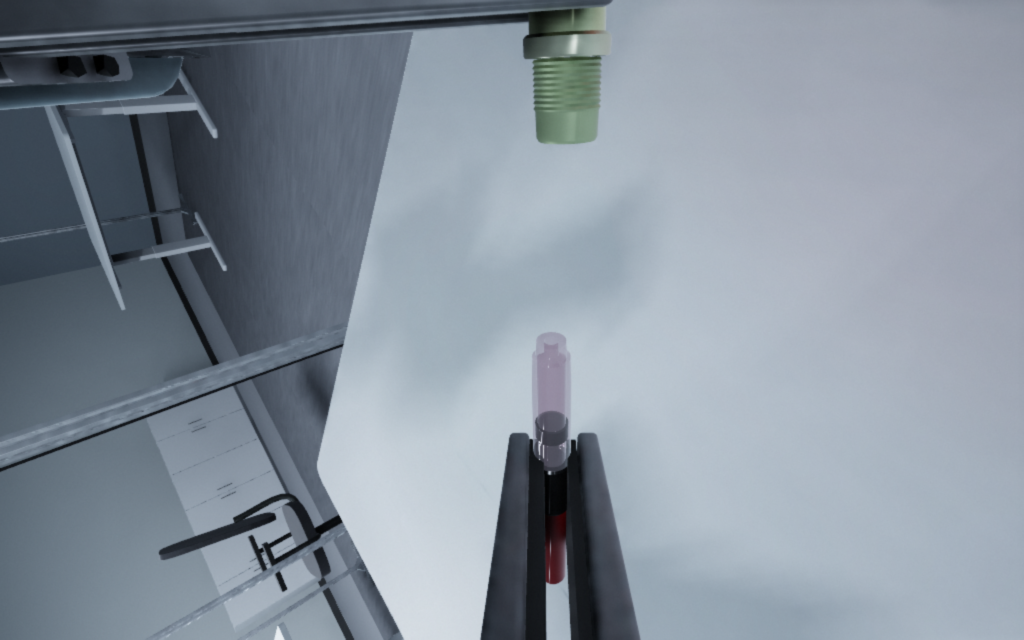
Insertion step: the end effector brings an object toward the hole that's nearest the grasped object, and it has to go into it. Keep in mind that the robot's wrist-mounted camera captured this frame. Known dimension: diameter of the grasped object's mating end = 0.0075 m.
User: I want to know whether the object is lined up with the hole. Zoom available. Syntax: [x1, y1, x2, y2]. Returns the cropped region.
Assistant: [290, 80, 790, 580]
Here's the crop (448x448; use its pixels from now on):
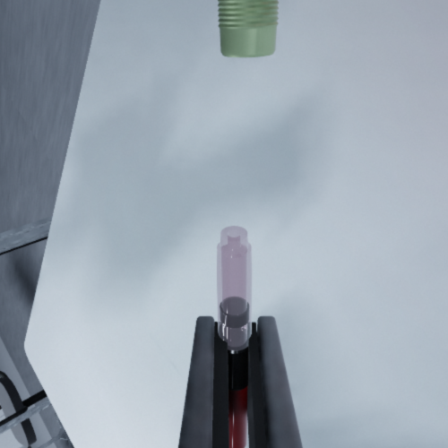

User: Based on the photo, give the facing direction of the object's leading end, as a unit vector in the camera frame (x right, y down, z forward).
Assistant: [-0.05, -0.84, -0.53]

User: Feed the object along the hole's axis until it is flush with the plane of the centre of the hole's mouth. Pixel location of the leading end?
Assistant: (231,49)

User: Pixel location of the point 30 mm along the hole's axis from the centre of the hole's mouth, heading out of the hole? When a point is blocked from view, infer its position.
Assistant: (247,227)

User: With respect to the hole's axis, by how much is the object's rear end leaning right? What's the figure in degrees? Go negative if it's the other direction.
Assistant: -0.4

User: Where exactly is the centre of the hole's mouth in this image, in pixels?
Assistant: (248,54)

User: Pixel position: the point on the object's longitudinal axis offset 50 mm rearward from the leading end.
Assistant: (235,394)

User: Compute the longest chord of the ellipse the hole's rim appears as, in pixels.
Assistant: 47 px

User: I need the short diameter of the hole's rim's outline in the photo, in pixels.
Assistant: 6 px

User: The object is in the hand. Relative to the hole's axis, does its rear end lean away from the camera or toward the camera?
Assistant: Away

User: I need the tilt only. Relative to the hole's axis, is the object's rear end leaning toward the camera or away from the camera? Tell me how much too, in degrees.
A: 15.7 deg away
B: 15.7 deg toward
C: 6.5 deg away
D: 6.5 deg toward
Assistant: C

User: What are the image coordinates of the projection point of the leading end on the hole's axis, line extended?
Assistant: (247,250)

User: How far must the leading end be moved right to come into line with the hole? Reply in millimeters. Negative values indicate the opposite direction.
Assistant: +2.6

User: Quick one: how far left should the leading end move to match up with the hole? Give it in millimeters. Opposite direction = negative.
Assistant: -2.6

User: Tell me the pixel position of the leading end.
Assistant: (234,233)

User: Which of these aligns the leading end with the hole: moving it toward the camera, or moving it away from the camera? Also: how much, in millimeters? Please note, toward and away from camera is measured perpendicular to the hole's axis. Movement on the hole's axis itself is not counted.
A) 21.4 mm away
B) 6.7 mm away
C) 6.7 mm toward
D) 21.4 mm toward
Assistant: C

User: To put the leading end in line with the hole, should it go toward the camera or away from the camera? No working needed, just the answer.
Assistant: Toward
